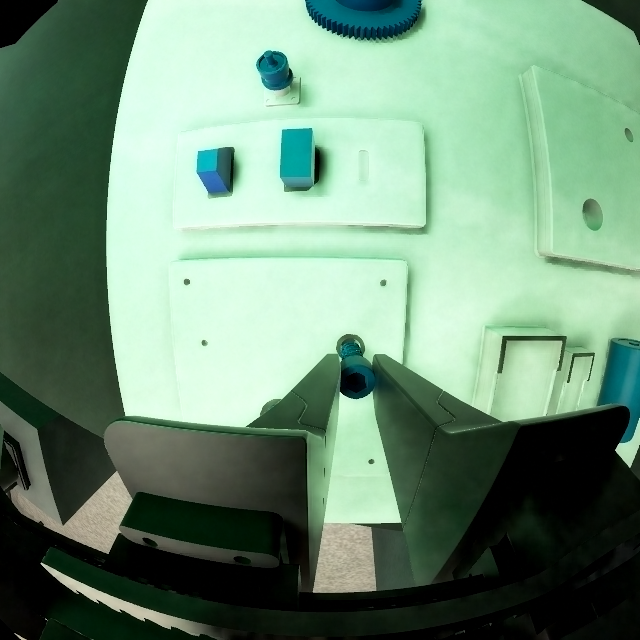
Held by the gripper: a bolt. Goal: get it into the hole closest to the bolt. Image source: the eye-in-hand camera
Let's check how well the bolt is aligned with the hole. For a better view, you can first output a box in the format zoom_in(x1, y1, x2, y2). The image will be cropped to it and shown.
zoom_in(300, 310, 400, 410)
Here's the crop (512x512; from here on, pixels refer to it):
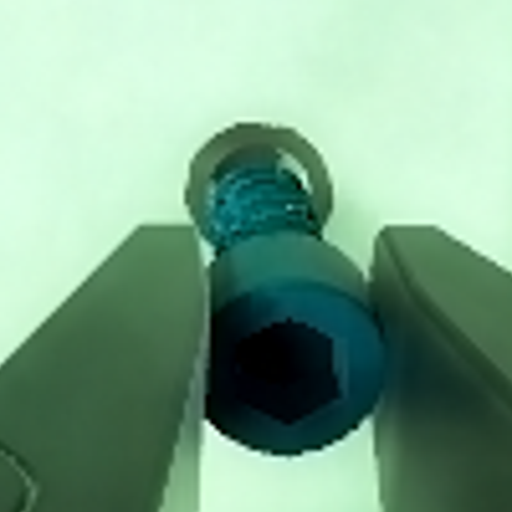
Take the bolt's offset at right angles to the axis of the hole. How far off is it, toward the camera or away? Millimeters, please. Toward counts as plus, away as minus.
+2 mm
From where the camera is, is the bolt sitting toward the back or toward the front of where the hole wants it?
front
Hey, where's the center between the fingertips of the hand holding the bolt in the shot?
(261, 297)
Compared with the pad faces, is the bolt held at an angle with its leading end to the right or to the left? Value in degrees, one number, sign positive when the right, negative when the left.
1
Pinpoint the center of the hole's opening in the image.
(258, 193)
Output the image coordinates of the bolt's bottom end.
(259, 208)
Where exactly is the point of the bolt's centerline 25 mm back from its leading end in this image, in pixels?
(282, 353)
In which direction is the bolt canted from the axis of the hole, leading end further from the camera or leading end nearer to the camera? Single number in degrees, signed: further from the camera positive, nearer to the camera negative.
-6
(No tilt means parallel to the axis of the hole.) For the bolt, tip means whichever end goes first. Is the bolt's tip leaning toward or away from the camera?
It's leaning toward the camera.
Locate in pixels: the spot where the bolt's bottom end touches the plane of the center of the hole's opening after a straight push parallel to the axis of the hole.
(255, 169)
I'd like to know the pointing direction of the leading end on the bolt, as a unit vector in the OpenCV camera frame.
[0.03, -0.29, 0.96]
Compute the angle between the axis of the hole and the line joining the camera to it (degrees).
16°
